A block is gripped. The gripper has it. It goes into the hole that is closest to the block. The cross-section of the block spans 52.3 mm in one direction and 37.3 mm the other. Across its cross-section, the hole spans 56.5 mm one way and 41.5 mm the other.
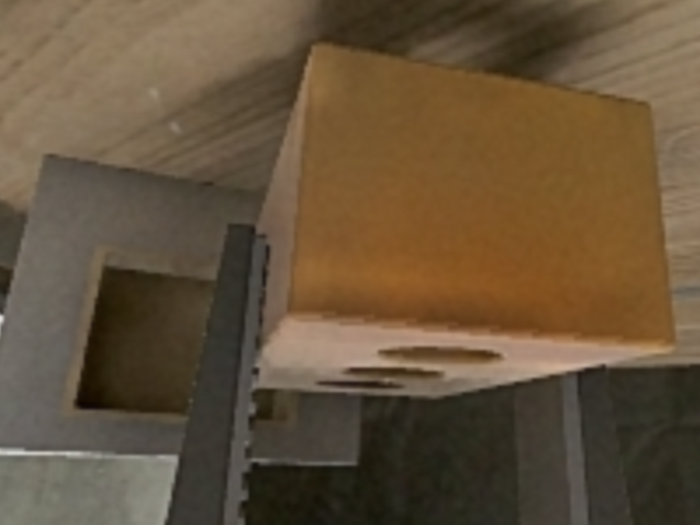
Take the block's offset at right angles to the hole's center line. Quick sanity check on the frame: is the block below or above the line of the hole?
Above
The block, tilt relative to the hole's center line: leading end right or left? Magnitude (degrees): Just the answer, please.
right, 8°
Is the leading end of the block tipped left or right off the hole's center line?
right
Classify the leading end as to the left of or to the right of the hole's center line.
right
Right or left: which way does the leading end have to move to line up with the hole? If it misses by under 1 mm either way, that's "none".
left
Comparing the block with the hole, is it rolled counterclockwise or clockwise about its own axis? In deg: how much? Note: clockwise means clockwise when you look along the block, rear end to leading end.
counterclockwise, 1°
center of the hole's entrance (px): [197, 338]
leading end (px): [345, 318]
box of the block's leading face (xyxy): [234, 238, 441, 397]
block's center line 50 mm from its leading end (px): [396, 276]
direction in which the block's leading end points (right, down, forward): [-0.29, 0.34, 0.90]
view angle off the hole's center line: 10°
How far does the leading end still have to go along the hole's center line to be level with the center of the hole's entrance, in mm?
Unclear when looking along the axis: probably 15 to 37 mm. A side view would help.
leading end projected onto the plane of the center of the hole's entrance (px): [309, 333]
